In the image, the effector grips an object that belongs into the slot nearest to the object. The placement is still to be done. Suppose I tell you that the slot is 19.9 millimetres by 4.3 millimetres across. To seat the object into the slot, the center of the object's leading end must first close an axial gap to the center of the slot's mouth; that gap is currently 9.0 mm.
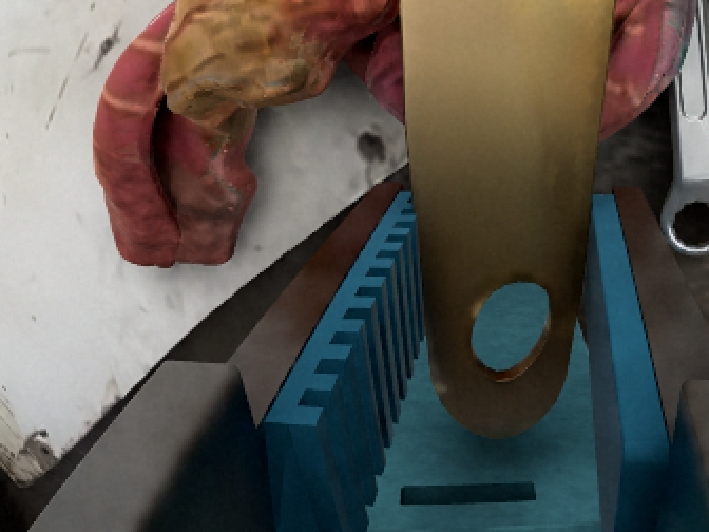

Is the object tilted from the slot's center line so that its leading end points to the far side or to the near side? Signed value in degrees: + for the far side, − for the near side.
2
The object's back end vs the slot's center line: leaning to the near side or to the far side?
near side
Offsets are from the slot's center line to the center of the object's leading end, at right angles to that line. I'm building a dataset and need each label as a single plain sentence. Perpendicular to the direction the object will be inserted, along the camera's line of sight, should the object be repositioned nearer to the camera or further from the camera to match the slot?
It should be repositioned nearer to the camera.
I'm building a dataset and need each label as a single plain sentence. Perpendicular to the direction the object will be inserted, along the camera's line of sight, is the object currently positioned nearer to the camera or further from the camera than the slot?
It is positioned further from the camera.
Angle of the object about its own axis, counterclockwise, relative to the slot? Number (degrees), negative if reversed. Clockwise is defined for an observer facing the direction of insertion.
2
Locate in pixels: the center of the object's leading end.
(499, 434)
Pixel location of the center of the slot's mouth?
(467, 494)
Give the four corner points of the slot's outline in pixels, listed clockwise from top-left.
(401, 486), (533, 481), (536, 500), (399, 505)
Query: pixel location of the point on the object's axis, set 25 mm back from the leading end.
(497, 274)
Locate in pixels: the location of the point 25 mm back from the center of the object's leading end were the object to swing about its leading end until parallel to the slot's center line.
(495, 271)
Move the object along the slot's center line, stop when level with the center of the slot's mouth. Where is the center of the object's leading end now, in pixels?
(500, 482)
